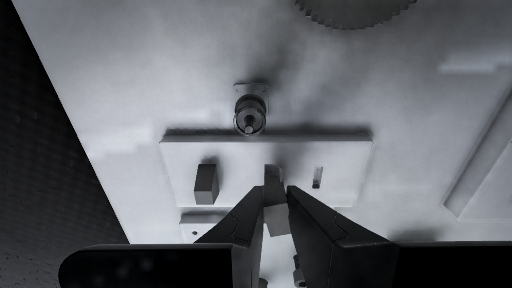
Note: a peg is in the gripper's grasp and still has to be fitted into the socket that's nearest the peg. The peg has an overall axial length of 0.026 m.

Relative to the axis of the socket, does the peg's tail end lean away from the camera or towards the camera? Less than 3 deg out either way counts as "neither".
neither
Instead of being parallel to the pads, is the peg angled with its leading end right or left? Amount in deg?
0 deg
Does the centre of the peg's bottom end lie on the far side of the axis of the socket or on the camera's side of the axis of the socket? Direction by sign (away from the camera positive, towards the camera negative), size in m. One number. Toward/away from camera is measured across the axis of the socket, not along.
0.004
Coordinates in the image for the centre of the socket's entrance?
(273,177)
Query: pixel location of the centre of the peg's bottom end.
(274,186)
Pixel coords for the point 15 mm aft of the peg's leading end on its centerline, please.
(276,204)
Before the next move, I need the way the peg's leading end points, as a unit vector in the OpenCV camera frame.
[-0.01, -0.48, 0.88]
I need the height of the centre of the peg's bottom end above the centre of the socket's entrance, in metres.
0.004
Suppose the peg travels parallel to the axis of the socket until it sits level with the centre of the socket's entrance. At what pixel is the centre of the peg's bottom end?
(273,181)
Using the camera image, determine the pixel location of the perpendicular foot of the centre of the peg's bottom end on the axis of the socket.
(273,181)
